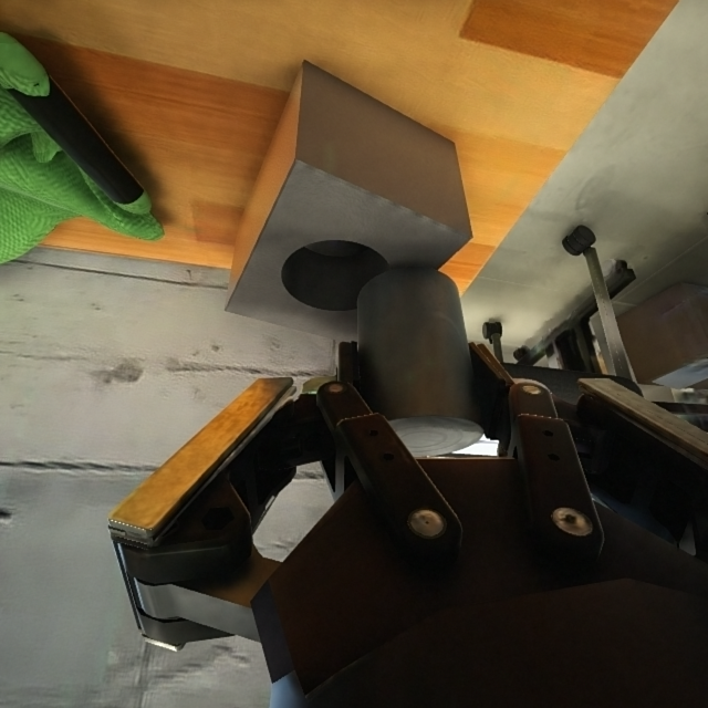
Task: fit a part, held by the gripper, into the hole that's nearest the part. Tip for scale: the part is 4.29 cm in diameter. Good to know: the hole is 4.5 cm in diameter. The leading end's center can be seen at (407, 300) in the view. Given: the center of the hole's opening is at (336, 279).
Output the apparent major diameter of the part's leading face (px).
102
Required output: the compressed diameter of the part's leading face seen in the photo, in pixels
62
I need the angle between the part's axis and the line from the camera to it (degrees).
52
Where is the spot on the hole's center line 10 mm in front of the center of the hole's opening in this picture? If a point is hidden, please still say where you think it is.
(336, 299)
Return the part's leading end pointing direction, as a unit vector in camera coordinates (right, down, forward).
[-0.01, -0.86, 0.51]
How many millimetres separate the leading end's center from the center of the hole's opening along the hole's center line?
3.4 mm
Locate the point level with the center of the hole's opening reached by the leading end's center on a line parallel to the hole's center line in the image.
(406, 294)
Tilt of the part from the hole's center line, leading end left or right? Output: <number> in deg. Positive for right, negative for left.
0
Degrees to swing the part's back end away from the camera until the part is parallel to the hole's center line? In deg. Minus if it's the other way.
2
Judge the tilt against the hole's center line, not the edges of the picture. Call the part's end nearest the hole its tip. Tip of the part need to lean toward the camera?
Yes
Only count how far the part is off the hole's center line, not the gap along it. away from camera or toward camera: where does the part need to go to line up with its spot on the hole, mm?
toward camera, 12.1 mm
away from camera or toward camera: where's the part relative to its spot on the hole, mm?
away from camera, 12.1 mm
